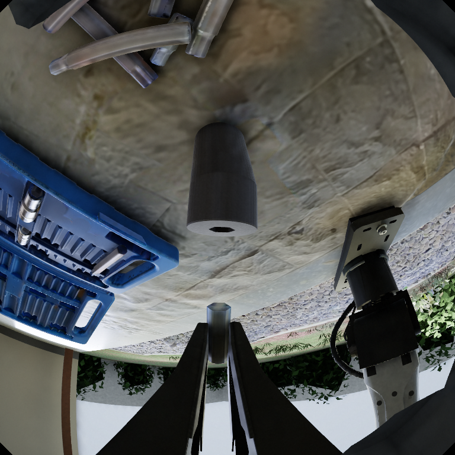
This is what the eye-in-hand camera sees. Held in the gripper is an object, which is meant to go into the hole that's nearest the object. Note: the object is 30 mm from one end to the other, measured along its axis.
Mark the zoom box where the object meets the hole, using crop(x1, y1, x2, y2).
crop(100, 190, 310, 400)
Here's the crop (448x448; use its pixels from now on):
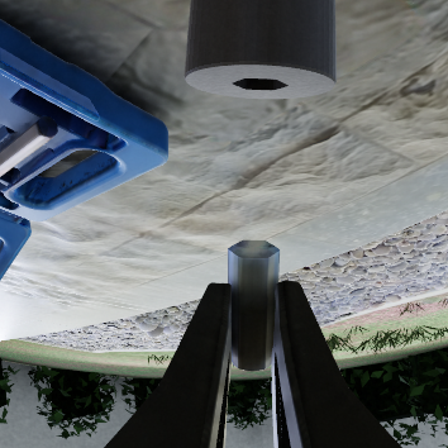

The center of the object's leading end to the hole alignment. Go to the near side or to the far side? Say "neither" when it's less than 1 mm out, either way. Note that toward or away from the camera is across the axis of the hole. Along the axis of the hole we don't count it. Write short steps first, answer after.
Leading end at (254, 246), hole at (260, 84)
Gap along the axis ≈ 34.8 mm
Pushed straight in, it lands at (259, 86)
Its miss has a component of 2.0 px to the far side
Scale that way ≈ 1.01 px/mm
Offset = 2.0 / 1.01 = 2.0 mm
So: Near side

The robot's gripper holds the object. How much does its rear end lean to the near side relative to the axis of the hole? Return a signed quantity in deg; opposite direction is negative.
-14

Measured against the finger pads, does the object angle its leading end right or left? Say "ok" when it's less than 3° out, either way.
ok

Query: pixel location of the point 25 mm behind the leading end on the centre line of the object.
(252, 344)

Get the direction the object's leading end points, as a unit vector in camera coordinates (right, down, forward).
[0.03, -1.00, 0.00]

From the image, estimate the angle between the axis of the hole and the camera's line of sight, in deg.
77°

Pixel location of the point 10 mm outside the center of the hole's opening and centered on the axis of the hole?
(258, 130)

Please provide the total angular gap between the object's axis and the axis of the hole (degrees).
14°
